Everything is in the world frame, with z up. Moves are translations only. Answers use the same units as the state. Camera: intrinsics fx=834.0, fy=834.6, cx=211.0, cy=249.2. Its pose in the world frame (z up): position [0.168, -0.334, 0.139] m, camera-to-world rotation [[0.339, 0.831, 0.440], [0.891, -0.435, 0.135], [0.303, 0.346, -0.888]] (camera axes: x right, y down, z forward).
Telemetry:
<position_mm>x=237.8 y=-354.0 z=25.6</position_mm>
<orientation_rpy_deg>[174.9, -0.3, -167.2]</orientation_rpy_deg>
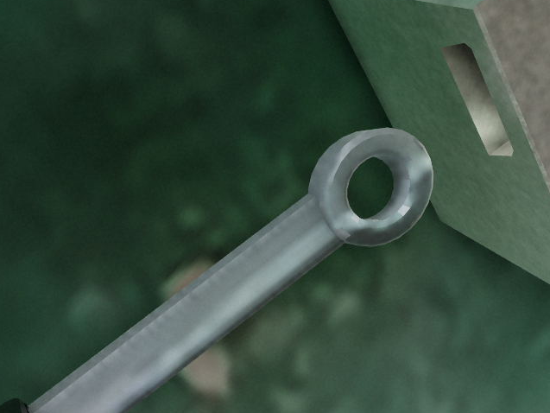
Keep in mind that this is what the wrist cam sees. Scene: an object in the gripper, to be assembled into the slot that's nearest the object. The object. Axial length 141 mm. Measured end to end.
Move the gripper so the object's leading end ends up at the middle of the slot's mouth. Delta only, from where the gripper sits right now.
x=-5.0 y=8.4 z=4.6

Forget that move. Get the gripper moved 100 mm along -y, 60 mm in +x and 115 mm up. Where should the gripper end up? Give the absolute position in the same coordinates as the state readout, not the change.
x=297.8 y=-454.0 z=140.6
